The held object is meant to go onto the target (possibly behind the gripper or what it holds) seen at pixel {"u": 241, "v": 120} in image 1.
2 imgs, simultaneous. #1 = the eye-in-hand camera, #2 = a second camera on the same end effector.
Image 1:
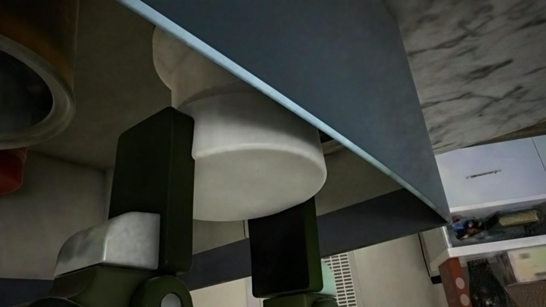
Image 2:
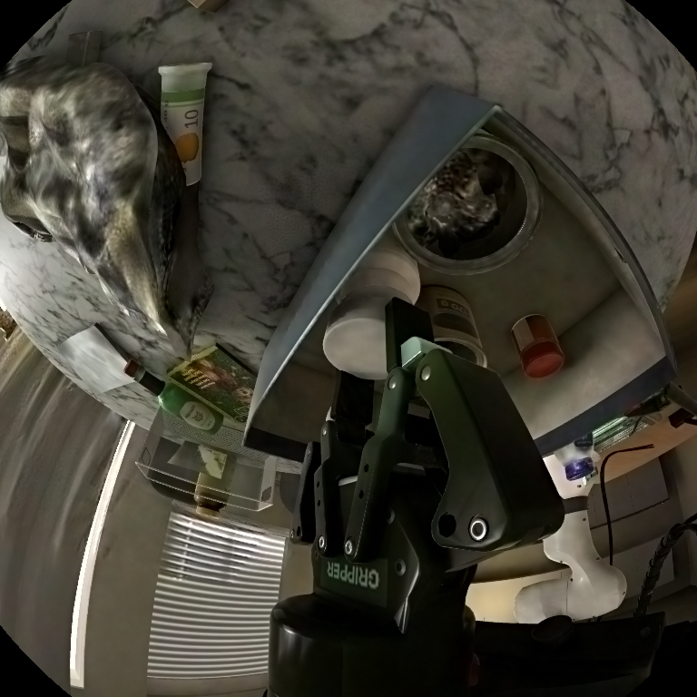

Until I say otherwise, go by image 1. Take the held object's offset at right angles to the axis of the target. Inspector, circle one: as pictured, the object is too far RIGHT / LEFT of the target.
Left

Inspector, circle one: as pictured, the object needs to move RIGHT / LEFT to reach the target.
Right

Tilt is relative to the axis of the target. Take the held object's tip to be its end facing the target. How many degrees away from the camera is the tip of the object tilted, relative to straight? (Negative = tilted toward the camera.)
4°

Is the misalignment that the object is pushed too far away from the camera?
No

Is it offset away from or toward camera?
Toward

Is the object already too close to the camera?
Yes
